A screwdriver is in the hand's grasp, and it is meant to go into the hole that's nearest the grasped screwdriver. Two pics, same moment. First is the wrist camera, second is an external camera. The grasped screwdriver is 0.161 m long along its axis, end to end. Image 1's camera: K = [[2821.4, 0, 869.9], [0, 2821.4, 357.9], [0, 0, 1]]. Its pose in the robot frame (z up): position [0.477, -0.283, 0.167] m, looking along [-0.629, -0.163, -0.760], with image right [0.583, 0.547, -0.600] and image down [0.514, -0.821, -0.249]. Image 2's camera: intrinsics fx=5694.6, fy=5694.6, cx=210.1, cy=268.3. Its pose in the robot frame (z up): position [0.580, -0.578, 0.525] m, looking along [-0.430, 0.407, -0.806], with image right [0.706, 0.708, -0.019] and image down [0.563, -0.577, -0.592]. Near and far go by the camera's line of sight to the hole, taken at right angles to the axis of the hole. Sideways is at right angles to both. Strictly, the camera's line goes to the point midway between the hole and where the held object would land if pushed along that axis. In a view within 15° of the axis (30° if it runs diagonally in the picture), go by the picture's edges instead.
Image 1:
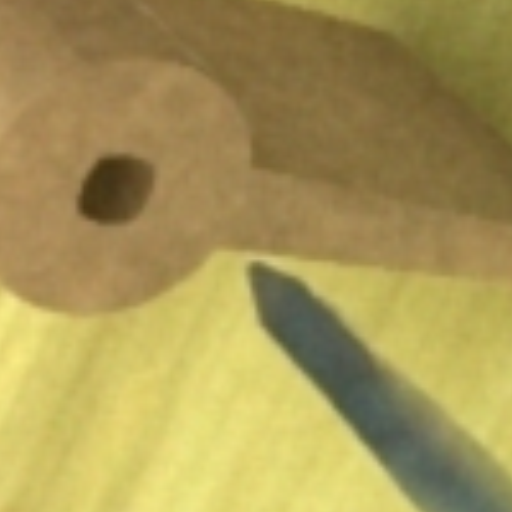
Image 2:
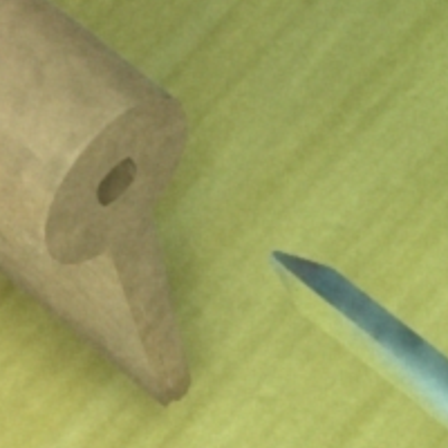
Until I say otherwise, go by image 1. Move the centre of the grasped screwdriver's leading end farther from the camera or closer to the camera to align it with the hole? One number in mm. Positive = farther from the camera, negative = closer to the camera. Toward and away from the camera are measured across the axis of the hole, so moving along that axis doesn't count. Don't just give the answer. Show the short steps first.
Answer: Image 1: leading end at x=255, y=268, hole at x=117, y=190
Image 2: leading end at x=272, y=255, hole at x=116, y=181
Let g be the gap along the axis, d the offset away from image 1's camera, and s the offset to the right in image 1
s ≈ 3.6 mm
In image 1 it looks 9.8 mm out along the axis: 0.62 g + 0.79 d - 0.01 s = 9.8
In image 2 it looks 17.4 mm out along the axis: 0.89 g + 0.29 d + 0.35 s = 17.4
Solving: g = 18.9 mm, d = -2.4 mm
Answer: 2.4

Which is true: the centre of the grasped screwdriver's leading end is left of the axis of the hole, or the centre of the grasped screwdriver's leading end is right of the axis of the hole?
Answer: Right
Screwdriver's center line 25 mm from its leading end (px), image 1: x=439, y=466
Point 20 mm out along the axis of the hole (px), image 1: x=239, y=330
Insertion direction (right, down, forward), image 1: [-0.58, -0.51, 0.63]
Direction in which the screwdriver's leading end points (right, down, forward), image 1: [-0.59, -0.51, 0.63]
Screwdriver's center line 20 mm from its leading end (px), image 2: x=412, y=365
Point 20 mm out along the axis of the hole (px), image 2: x=251, y=289
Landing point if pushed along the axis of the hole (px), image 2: x=145, y=154
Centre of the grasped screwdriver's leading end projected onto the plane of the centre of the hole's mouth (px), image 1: x=138, y=138

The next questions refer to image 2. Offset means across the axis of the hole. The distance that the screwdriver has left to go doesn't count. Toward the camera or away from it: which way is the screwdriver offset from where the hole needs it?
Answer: Away

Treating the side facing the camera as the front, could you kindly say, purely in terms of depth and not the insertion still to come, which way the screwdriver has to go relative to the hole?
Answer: Toward the front

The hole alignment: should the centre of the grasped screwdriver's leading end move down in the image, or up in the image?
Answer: Down

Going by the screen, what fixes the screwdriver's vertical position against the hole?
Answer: Bring it lower
